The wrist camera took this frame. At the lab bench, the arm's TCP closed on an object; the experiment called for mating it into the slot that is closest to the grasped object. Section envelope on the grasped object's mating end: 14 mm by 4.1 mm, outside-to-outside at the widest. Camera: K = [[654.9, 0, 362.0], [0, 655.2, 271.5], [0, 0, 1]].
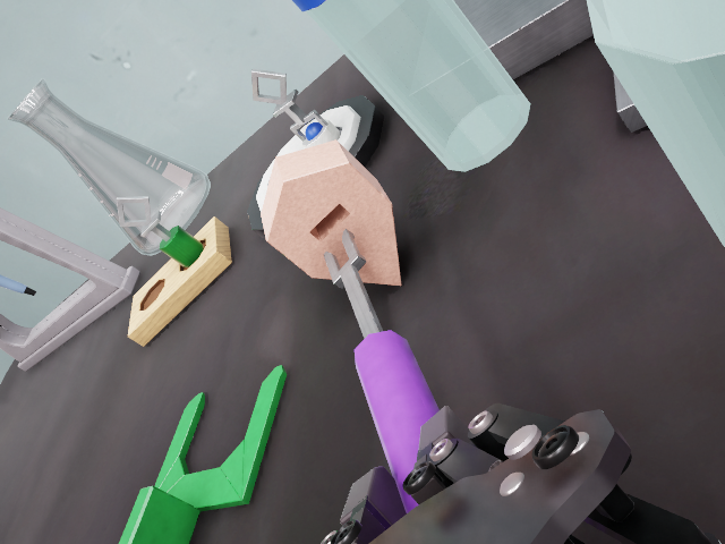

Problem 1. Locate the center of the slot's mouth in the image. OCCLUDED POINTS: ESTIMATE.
(329, 222)

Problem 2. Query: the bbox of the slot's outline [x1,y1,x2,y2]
[309, 203, 350, 241]

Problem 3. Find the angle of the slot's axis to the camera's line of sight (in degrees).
27.9

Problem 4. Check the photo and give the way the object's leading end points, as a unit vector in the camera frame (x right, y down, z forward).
[-0.22, -0.51, 0.83]

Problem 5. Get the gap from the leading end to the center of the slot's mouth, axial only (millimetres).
3

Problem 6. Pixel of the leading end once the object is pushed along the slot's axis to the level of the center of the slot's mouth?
(336, 240)

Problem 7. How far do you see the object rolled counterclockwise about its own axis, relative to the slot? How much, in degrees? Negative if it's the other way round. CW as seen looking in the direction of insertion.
6.5

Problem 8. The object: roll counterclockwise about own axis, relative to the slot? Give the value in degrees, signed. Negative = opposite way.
6.5

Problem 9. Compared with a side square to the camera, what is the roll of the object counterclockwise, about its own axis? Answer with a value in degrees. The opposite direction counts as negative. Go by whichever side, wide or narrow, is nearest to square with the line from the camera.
30.6

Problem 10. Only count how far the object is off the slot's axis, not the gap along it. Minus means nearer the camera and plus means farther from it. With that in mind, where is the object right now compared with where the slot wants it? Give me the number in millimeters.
+8 mm

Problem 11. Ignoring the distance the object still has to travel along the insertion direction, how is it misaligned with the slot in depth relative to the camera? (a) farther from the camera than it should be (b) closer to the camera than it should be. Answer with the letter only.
a

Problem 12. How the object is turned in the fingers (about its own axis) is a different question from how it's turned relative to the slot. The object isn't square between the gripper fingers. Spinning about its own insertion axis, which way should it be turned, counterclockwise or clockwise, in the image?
clockwise

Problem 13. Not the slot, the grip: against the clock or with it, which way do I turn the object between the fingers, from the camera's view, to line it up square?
with

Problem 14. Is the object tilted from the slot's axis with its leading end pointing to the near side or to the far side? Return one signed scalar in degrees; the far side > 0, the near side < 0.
-0.5
